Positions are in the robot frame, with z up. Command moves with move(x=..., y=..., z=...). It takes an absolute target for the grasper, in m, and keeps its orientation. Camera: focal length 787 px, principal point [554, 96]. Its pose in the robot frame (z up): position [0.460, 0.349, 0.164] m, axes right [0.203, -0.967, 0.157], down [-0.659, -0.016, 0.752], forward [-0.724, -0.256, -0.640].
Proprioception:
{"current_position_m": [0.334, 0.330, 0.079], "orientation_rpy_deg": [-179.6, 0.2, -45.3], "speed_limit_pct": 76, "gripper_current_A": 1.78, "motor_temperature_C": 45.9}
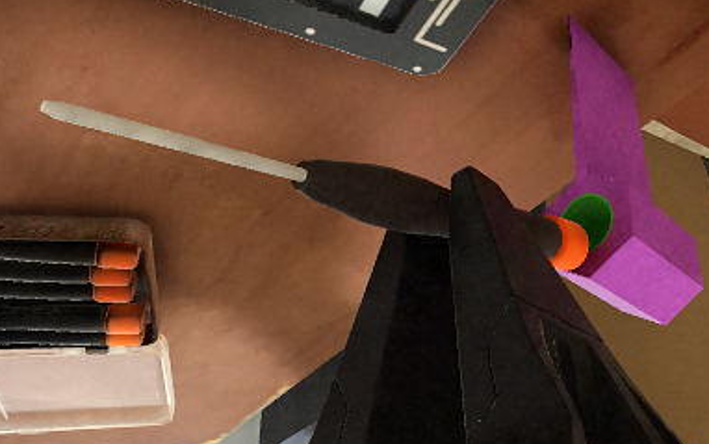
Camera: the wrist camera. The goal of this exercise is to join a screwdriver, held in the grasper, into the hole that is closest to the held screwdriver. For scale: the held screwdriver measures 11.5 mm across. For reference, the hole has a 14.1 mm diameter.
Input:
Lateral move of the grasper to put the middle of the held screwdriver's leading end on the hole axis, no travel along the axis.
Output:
move(x=0.337, y=0.327, z=0.073)

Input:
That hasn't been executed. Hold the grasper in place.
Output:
move(x=0.334, y=0.330, z=0.079)

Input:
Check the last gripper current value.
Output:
1.78 A
